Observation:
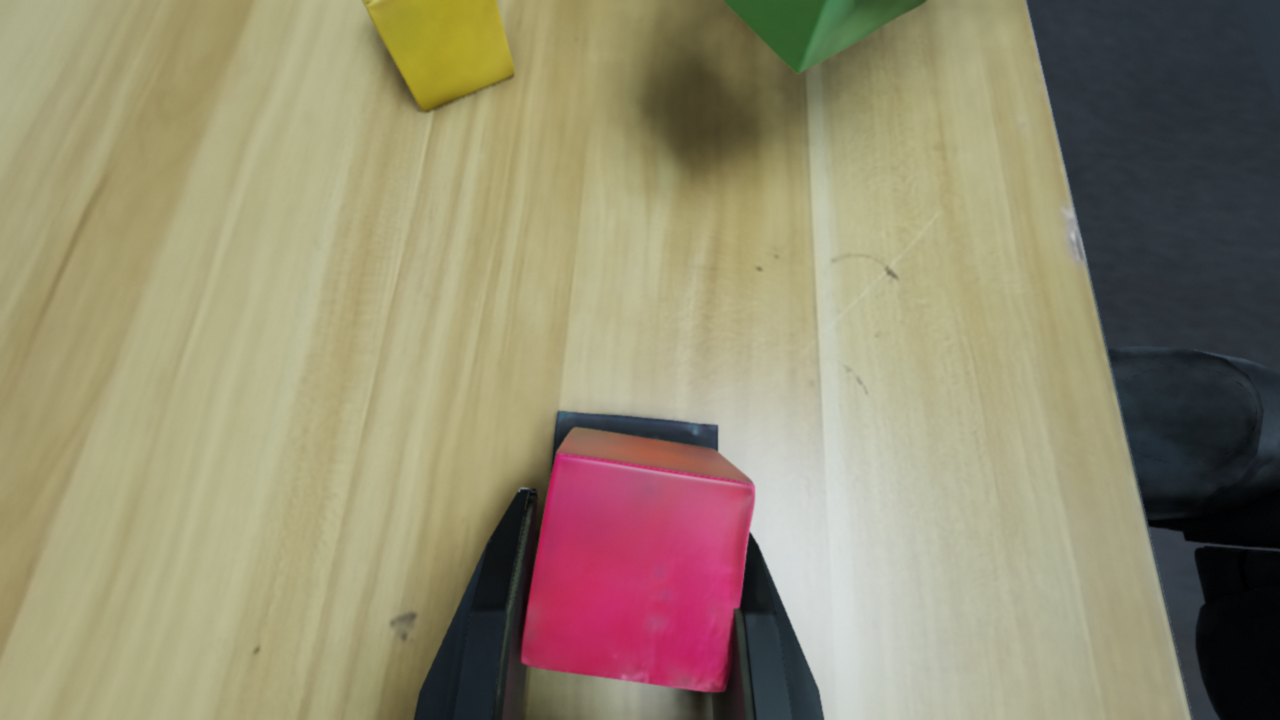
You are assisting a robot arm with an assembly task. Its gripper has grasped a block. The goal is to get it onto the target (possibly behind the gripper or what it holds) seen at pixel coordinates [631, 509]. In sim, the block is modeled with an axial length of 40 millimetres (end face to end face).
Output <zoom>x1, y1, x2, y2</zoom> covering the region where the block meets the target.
<zoom>470, 290, 860, 680</zoom>
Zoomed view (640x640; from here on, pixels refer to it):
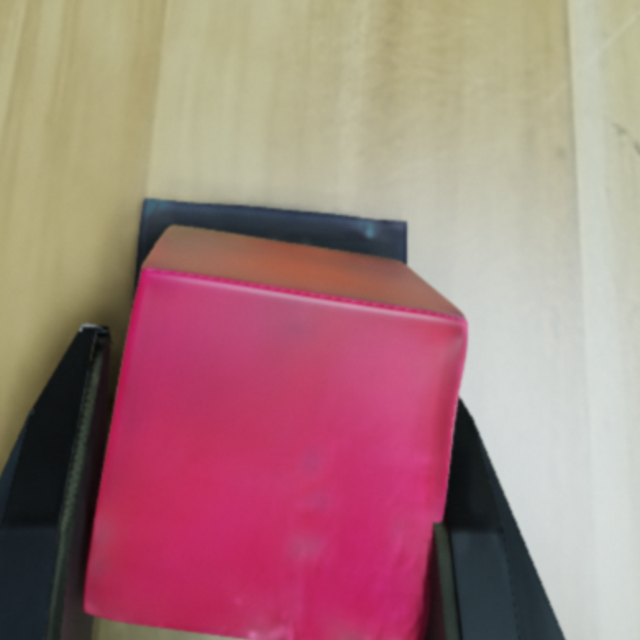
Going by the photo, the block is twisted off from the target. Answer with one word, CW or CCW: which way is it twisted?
CW
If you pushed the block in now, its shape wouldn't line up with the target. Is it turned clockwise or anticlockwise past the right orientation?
It's turned clockwise past it.
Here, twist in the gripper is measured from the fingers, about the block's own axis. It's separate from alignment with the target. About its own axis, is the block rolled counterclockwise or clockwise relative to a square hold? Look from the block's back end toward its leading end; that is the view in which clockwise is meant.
clockwise
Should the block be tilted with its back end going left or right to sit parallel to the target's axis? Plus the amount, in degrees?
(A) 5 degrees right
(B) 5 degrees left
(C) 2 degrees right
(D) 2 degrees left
D
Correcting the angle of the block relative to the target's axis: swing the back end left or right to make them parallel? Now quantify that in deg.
left, 2 degrees
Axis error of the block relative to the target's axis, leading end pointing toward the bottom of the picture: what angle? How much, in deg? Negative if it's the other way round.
-14
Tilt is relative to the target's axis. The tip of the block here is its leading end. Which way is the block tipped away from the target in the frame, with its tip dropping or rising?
rising
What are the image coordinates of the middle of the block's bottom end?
(268, 361)
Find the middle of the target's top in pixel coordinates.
(265, 360)
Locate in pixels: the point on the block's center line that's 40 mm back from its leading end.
(284, 463)
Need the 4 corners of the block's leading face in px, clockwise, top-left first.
(170, 222), (404, 260), (366, 500), (127, 466)
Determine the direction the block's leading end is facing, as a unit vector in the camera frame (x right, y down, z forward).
[-0.06, 0.04, 1.00]
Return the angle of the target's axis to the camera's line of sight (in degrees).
1 degree
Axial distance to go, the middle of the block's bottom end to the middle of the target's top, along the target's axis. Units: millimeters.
Unclear when looking along the axis: roughly 0 to 12 mm. A side view would settle it.
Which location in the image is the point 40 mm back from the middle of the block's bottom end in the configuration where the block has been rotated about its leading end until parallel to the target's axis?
(270, 371)
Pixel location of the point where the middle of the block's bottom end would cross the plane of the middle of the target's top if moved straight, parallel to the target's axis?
(267, 360)
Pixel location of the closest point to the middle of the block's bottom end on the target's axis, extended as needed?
(265, 362)
